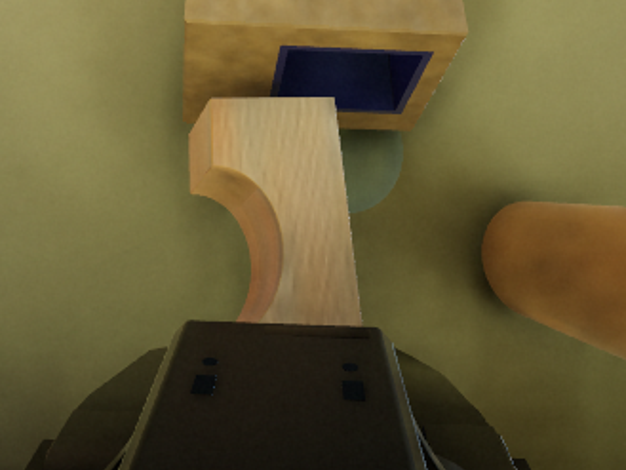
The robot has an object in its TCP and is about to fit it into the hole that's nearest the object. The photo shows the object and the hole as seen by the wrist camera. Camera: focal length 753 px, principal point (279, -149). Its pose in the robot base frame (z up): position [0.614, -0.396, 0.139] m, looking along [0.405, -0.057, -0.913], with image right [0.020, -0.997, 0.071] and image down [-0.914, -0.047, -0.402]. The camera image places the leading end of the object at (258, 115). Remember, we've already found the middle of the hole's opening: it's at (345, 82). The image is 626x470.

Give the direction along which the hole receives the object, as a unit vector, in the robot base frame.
[0.95, 0.00, -0.31]
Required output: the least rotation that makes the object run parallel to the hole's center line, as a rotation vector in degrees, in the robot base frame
[-2, 7, -5]
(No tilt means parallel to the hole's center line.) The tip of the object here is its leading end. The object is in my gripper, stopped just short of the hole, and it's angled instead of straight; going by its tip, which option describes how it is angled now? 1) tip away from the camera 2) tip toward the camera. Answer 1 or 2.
2
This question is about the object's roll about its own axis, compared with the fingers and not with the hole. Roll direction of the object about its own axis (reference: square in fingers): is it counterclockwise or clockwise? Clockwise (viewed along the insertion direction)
clockwise
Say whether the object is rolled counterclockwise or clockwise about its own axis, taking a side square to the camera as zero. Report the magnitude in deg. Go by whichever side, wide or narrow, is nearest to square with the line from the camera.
15° clockwise
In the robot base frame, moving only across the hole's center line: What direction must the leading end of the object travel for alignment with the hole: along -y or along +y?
-y
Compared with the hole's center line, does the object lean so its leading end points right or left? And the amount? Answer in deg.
5° left
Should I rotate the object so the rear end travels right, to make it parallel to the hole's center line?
no
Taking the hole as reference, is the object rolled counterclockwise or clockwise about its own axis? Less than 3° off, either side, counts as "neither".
clockwise
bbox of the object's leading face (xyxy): [188, 96, 334, 133]
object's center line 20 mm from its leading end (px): (265, 206)
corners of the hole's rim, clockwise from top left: (288, 49), (423, 55), (395, 110), (275, 106)
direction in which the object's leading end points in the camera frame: [-0.09, -0.82, 0.56]
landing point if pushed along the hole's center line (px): (259, 83)
